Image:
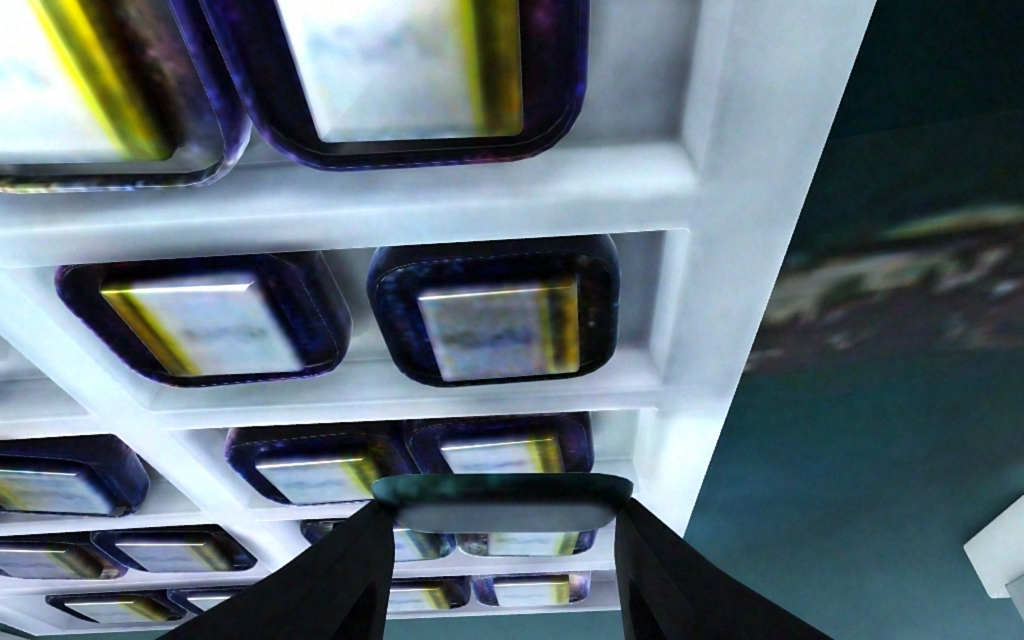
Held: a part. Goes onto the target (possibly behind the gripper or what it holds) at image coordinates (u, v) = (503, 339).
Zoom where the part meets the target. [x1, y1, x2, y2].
[180, 140, 680, 640]
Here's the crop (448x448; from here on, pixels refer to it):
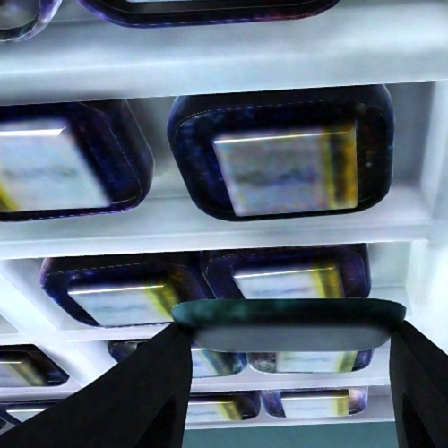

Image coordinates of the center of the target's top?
[289, 178]

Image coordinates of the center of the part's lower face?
[290, 320]

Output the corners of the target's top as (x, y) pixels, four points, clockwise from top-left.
[208, 141], [356, 128], [359, 210], [234, 220]

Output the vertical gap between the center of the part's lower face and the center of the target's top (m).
0.0233 m

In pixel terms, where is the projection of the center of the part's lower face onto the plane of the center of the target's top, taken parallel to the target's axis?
[289, 229]

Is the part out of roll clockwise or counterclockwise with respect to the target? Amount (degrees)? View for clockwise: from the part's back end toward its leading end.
Clockwise, 5.2°

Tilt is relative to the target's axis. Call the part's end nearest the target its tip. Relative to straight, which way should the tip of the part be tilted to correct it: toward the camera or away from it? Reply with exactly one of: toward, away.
away

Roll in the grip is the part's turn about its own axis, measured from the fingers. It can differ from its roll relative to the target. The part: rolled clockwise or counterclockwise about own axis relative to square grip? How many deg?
Clockwise, 0.1°

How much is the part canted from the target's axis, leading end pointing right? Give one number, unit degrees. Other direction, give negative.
0.7

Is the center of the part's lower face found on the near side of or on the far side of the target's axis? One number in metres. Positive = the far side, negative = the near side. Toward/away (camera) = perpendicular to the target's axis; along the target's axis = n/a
0.0192
